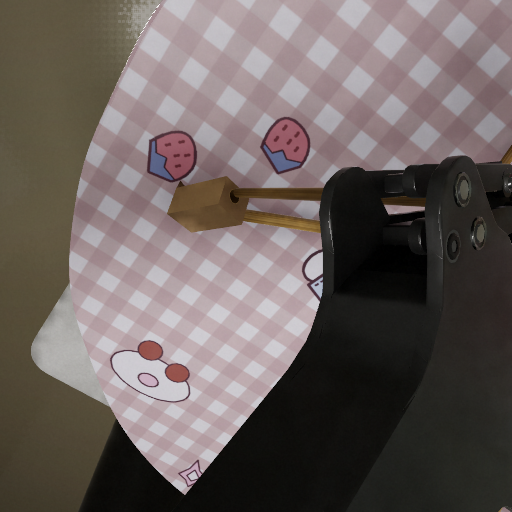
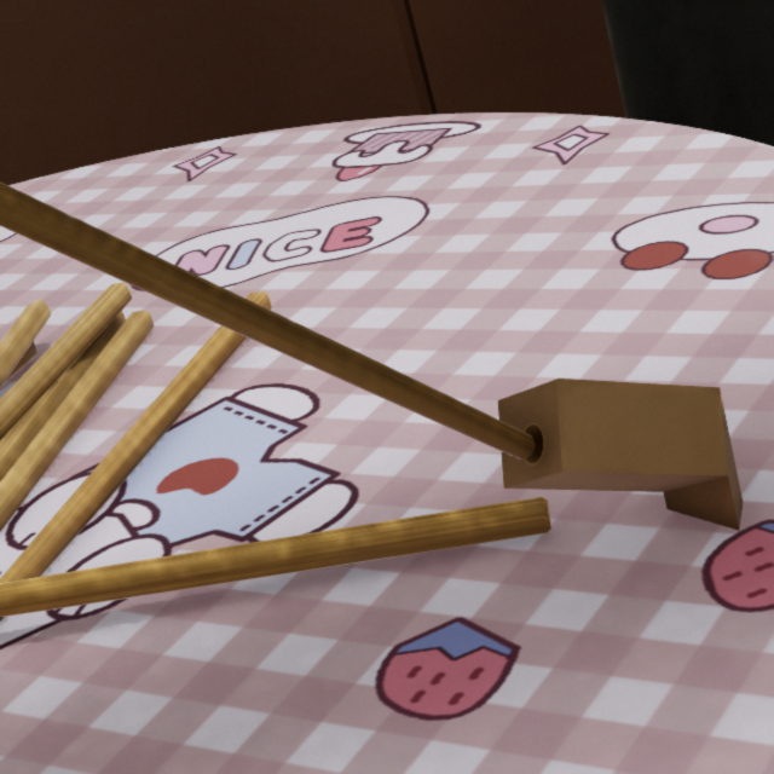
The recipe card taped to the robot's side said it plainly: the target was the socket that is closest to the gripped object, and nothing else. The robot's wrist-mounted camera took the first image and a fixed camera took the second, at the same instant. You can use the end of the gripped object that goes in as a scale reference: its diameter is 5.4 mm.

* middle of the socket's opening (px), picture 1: [234, 196]
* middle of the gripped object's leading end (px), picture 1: [236, 192]
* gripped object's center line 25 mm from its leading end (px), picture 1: [264, 193]
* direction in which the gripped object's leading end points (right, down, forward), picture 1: [-0.59, -0.11, 0.80]
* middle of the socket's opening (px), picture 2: [532, 444]
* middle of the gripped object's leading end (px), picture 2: [528, 448]
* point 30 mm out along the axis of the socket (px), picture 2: [397, 439]
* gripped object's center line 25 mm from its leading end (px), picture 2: [429, 403]
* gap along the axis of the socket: 2 mm
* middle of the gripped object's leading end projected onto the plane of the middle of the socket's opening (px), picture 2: [537, 449]
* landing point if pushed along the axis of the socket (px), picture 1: [233, 193]
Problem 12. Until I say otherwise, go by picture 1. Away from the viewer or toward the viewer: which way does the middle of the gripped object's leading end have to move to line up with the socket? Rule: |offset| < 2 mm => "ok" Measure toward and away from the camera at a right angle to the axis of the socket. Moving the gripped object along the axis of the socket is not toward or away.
ok
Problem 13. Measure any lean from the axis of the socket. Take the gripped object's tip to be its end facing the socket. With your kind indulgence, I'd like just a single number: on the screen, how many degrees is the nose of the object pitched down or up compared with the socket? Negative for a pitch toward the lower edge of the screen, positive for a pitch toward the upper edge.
+7.2°
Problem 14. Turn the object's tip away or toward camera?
toward
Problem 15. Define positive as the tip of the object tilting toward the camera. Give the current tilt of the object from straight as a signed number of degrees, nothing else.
-17.8
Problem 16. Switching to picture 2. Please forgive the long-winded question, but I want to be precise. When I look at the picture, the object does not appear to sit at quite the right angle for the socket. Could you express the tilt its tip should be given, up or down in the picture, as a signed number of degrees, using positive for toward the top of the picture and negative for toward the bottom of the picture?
+18.4°
